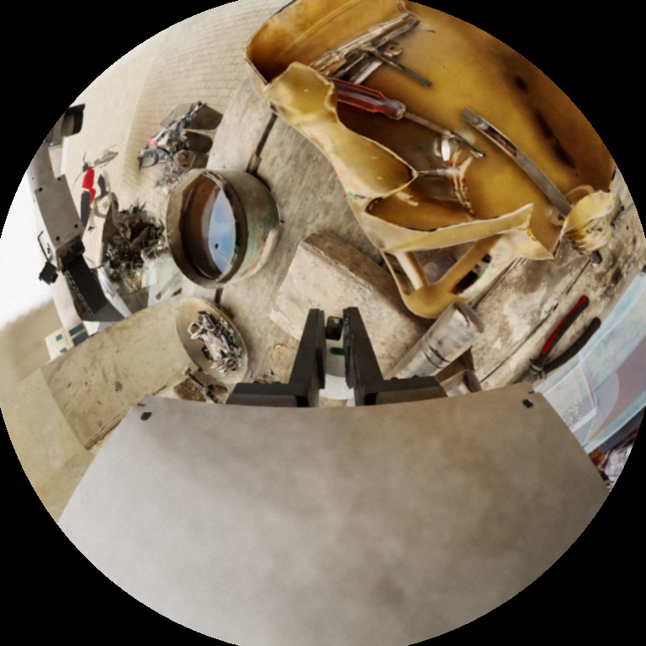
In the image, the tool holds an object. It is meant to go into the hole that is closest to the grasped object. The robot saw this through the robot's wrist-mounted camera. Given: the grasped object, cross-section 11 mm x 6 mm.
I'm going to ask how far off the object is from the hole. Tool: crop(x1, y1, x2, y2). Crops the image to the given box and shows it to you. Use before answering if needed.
crop(280, 280, 380, 380)
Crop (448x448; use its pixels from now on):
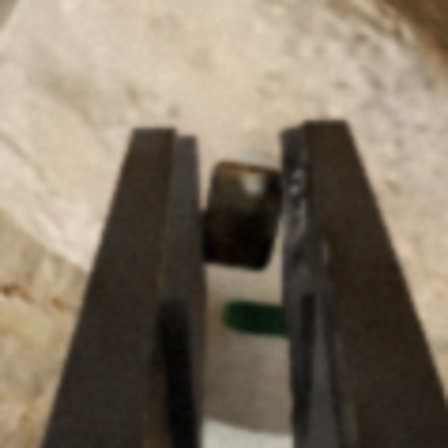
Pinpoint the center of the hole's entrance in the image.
(268, 319)
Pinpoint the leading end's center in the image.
(231, 262)
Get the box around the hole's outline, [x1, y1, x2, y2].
[227, 299, 308, 340]
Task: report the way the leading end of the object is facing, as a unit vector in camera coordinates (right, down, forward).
[-0.16, 0.87, 0.47]
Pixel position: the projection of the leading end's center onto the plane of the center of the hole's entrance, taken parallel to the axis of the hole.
(220, 319)
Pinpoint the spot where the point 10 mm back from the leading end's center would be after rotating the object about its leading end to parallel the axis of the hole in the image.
(242, 206)
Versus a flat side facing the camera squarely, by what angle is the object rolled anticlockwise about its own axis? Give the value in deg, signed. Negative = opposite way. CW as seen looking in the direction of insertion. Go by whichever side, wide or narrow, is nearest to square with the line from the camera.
7
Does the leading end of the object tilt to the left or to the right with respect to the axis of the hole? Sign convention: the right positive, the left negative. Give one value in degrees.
-1
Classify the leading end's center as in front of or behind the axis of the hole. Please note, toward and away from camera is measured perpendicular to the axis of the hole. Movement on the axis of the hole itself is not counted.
In front
